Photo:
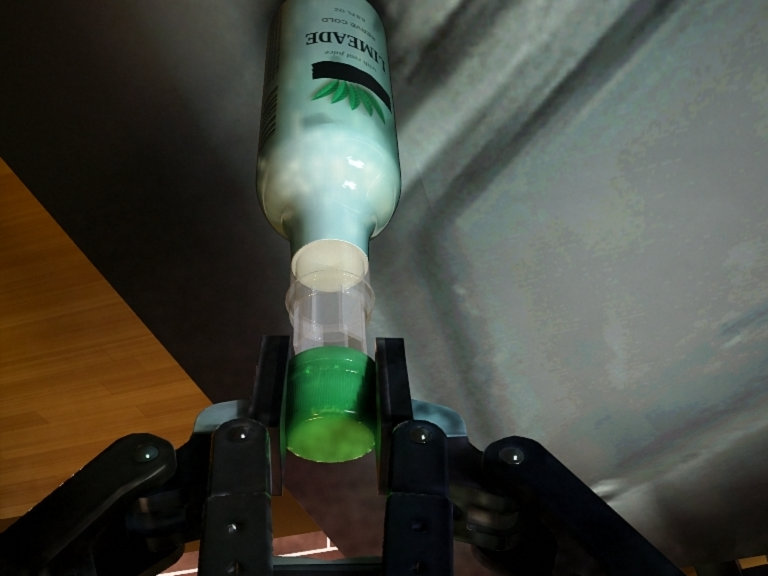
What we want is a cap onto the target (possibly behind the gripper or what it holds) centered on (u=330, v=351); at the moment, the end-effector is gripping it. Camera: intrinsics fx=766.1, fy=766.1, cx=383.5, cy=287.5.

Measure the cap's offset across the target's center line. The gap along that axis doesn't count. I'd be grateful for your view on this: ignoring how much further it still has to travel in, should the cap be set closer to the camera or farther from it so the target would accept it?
farther
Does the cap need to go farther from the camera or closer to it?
Farther from the camera, by 2.0 mm.
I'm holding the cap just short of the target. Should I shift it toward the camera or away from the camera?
I should shift it away from the camera.
